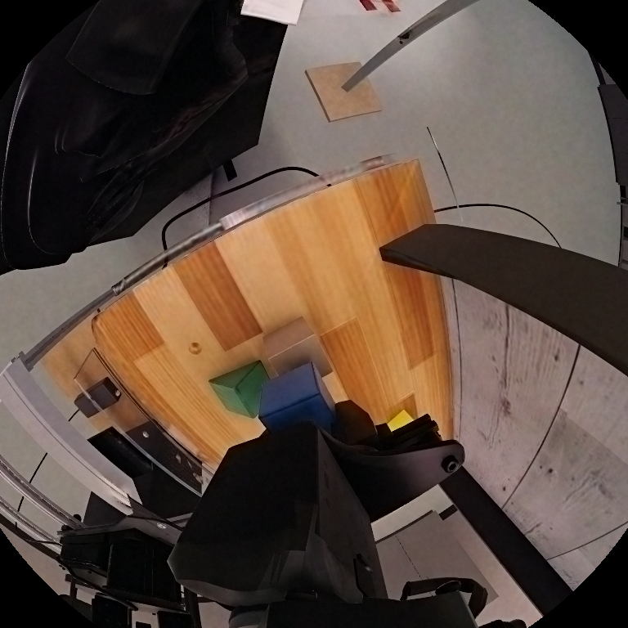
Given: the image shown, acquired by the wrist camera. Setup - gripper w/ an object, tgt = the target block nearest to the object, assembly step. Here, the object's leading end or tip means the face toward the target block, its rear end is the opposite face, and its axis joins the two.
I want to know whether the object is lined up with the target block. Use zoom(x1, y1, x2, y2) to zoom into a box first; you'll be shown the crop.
zoom(210, 290, 400, 480)
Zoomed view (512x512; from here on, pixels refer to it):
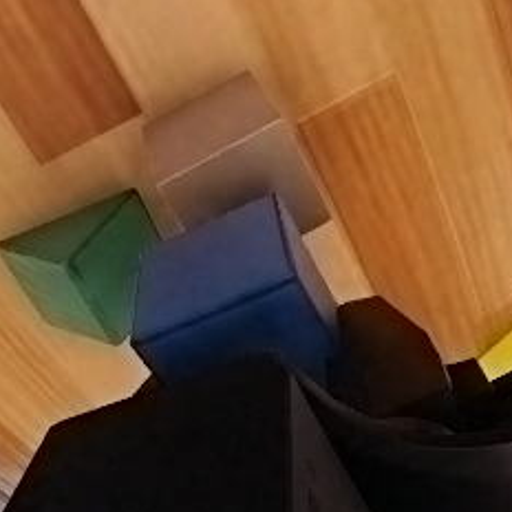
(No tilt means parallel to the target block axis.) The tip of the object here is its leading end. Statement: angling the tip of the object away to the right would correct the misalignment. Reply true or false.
false
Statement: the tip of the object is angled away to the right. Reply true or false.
true
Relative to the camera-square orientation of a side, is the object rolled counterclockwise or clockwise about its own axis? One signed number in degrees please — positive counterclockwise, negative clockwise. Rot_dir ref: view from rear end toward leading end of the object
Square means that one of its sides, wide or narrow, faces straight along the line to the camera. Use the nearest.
17.6
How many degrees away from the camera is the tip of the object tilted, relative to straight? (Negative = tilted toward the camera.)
7.3°
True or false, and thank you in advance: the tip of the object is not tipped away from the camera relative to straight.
False
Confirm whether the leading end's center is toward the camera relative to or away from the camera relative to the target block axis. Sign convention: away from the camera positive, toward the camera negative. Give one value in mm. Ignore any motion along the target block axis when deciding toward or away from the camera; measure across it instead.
18.9
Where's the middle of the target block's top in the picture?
(249, 205)
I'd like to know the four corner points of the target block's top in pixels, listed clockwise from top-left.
(153, 186), (284, 116), (336, 220), (218, 284)
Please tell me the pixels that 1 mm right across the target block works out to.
4.7
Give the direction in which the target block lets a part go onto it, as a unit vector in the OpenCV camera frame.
[-0.29, -0.34, 0.89]
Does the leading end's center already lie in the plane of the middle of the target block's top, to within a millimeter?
No
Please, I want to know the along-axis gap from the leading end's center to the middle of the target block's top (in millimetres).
18.3 mm
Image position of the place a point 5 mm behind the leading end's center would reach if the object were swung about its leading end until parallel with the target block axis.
(281, 347)
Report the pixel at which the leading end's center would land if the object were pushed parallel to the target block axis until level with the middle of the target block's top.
(251, 279)
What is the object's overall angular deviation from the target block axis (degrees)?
11.1 degrees
